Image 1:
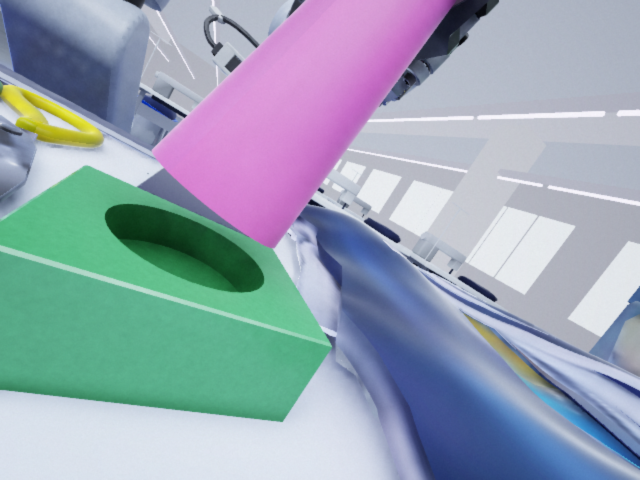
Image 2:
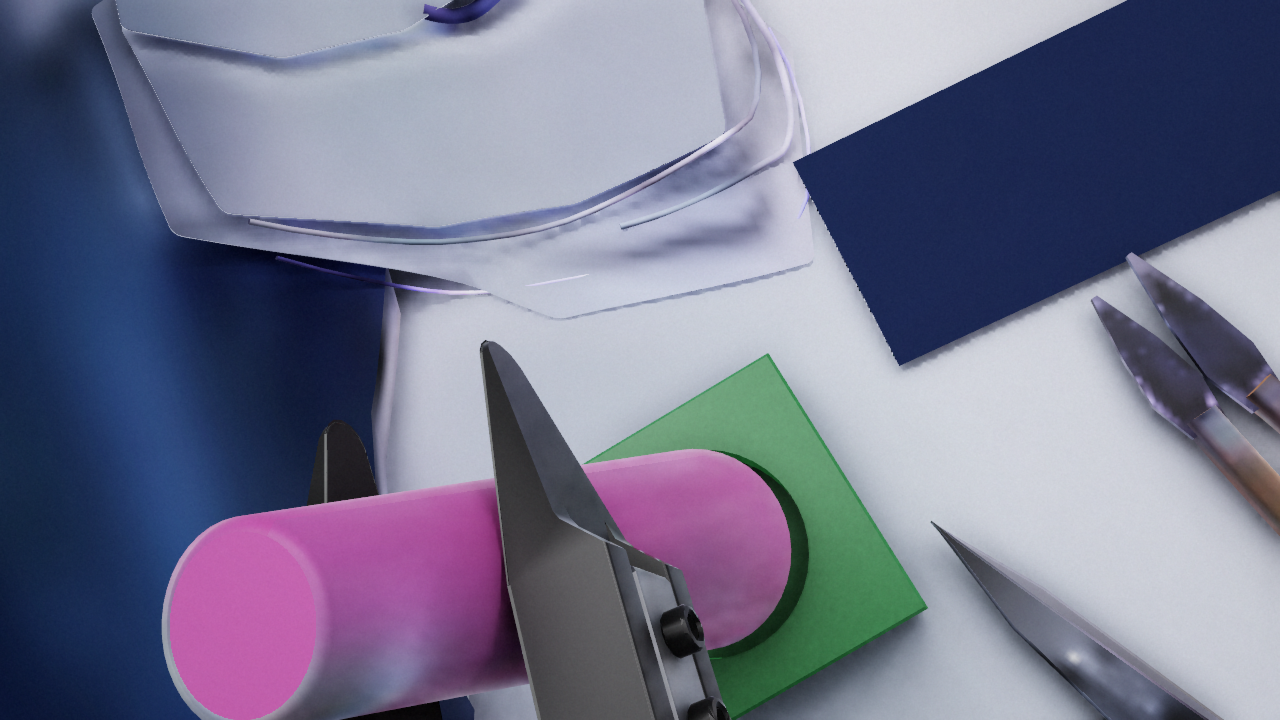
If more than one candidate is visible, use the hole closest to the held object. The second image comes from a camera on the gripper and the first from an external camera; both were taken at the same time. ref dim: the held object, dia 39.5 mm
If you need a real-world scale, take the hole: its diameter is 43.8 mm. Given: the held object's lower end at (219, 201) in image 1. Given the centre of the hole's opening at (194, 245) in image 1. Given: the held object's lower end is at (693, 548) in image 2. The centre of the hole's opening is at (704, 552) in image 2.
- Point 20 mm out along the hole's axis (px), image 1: (228, 182)
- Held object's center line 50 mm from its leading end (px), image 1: (339, 60)
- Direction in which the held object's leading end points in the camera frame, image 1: [-0.65, 0.76, 0.01]
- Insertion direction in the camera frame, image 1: [-0.52, 0.84, 0.14]
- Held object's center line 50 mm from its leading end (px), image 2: (593, 566)
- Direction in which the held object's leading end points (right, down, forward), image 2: [0.36, 0.11, 0.93]
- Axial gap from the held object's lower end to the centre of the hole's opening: 14.3 mm
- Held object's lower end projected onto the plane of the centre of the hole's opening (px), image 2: (704, 553)
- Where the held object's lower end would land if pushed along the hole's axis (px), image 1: (194, 245)
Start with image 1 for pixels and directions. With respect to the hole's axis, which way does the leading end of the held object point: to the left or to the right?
Left
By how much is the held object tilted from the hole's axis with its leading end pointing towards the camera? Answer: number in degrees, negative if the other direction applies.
4
